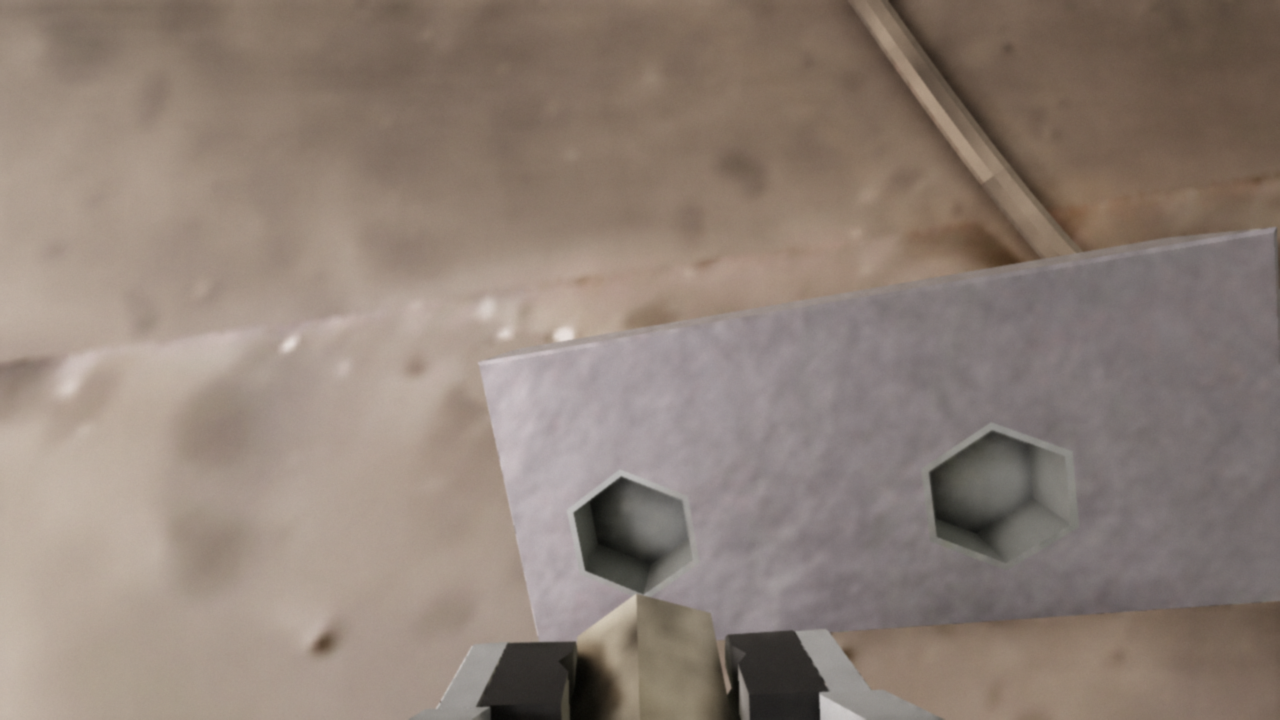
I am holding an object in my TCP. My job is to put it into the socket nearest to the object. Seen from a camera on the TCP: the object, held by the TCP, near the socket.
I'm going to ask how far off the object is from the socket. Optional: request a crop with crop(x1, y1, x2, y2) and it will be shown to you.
crop(440, 300, 860, 720)
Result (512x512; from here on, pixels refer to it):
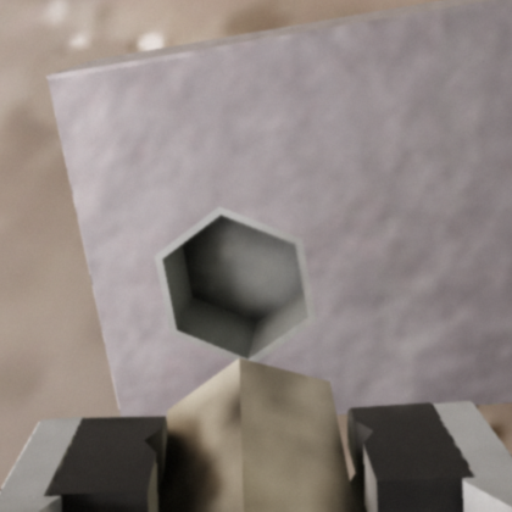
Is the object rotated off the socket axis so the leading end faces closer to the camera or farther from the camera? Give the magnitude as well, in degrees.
7.6 degrees closer
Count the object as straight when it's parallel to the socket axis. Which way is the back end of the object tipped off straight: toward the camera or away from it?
The back end is tipped away from the camera.
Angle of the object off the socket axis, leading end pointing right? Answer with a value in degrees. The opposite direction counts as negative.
-11.9
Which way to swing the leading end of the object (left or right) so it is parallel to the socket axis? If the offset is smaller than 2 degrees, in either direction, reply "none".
Right
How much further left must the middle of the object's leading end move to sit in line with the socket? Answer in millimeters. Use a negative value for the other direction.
8.9
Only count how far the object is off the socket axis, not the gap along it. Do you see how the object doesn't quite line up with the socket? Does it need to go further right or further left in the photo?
It needs to go further left.
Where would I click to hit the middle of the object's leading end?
(257, 432)
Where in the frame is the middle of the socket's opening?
(234, 287)
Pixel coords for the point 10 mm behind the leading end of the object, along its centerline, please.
(261, 504)
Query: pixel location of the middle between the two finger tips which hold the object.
(258, 462)
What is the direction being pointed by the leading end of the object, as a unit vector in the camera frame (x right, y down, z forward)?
[-0.03, -0.31, 0.95]
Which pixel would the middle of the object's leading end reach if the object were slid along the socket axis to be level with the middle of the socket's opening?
(282, 297)
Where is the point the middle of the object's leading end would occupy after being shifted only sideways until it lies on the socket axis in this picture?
(189, 416)
